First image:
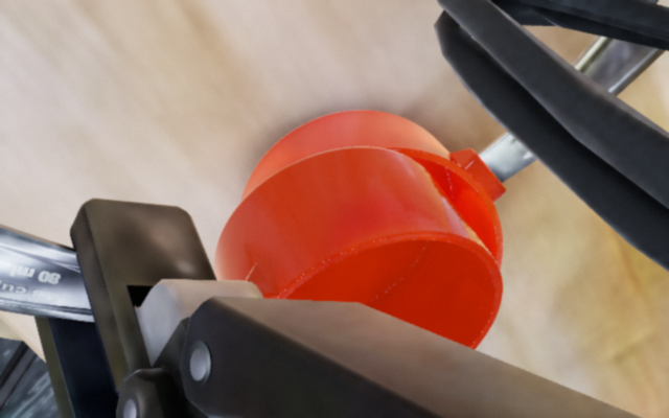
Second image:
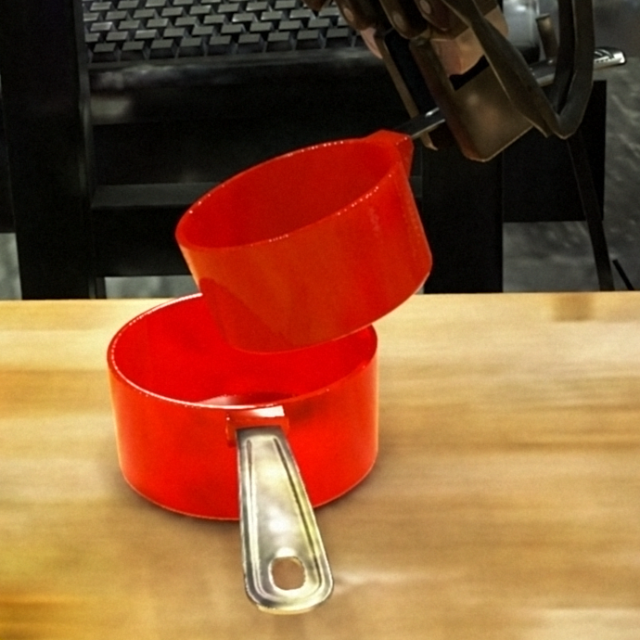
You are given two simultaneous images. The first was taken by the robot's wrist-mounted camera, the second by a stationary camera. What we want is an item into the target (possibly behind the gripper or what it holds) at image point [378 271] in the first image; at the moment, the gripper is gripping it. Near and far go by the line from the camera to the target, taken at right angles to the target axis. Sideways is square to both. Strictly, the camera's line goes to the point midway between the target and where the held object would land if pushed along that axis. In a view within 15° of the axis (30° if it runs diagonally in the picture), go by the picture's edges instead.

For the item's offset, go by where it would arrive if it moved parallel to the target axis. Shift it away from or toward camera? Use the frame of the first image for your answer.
Away

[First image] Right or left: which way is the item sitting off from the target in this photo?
left

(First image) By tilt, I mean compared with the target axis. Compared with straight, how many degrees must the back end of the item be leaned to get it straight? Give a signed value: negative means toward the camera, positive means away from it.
-17°

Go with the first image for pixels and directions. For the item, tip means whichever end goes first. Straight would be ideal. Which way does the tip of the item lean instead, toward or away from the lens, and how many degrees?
Toward the lens, 17°
